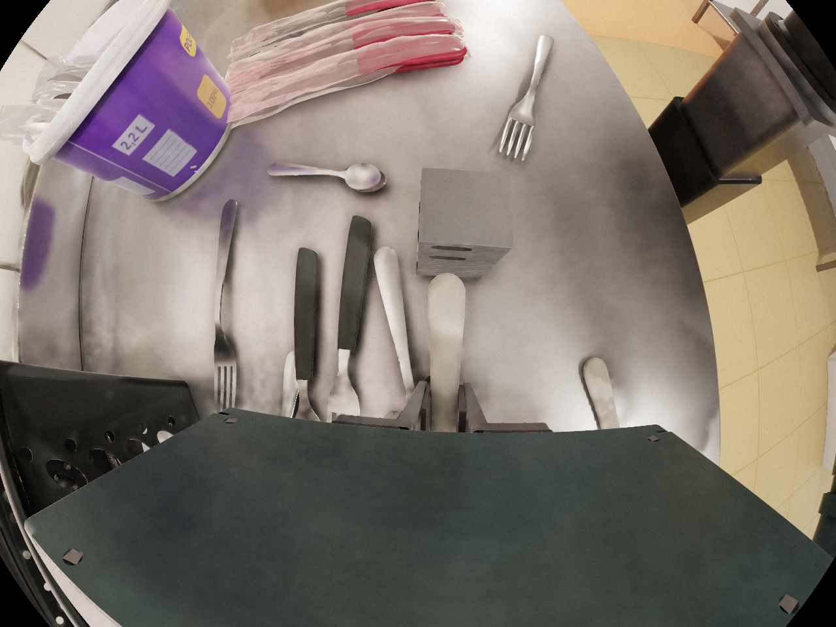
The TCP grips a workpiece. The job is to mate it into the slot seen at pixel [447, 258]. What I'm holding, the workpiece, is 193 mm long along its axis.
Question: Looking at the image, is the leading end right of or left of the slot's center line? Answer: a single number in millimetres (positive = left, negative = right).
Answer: -0.1
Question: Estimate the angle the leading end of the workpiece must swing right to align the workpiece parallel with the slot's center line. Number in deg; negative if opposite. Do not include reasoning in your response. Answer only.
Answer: 1
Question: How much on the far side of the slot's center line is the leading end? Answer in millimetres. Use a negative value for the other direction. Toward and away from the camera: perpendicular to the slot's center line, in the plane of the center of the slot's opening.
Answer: -6.9
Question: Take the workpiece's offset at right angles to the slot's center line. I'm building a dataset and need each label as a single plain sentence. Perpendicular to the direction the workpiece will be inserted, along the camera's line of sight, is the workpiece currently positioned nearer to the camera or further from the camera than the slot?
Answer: It is positioned nearer to the camera.
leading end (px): [447, 272]
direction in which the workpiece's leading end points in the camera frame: [0.02, -1.00, 0.03]
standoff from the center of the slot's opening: 9.7 mm
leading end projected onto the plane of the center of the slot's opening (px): [447, 254]
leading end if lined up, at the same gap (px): [447, 275]
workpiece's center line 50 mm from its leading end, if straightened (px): [443, 370]
